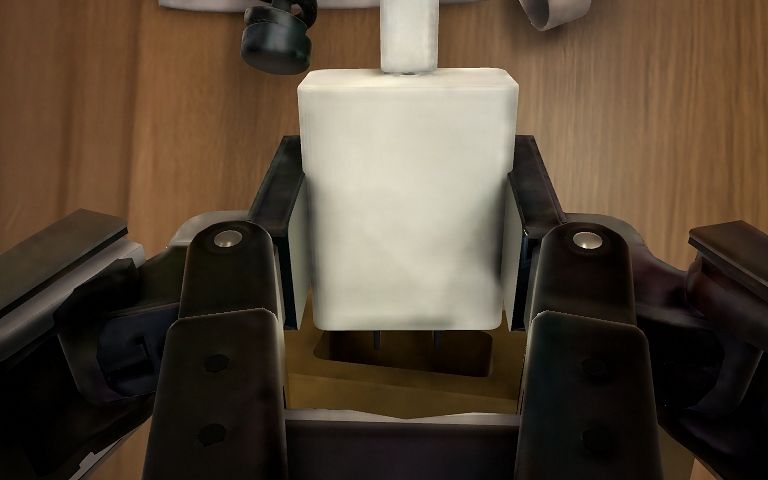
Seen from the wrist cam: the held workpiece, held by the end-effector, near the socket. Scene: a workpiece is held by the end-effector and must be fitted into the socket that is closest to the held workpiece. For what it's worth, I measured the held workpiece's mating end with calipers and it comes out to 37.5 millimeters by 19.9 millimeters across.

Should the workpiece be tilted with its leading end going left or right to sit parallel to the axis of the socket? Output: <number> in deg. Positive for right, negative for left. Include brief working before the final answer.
Leading end at (406, 342)
50 mm back along its center line: (406, 110)
If it were straight, that would be at (421, 106)
The difference has a component of 14.3 px left
At about 5.36 px/mm, that's 14.3 / 5.36 = 2.7 mm
Its back end leans asin(2.7 / 50) = 3° that way, so its leading end points right
=> -3
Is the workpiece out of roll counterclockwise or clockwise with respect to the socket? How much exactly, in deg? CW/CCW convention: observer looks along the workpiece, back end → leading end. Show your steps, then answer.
Across its leading end, its midline runs from (374, 342) to (439, 342)
Matched to the socket, that would run from (374, 340) to (439, 344)
So it's rolled about 8° counterclockwise
=> counterclockwise, 8°
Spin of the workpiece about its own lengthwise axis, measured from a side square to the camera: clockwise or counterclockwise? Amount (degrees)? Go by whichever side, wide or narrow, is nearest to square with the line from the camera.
counterclockwise, 1°
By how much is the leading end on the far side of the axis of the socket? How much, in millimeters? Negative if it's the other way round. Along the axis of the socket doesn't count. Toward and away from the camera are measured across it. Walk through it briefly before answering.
Leading end at (406, 342), socket at (405, 344)
Gap along the axis ≈ 4.7 mm
Pushed straight in, it lands at (405, 361)
Its miss has a component of 17.0 px closer to the camera
Scale that way ≈ 2.16 px/mm
Offset = 17.0 / 2.16 = 7.9 mm
=> -7.9
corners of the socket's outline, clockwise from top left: (332, 315), (492, 332), (493, 379), (309, 357)
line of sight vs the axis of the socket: 62°
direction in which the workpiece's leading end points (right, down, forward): [0.01, 0.91, 0.41]
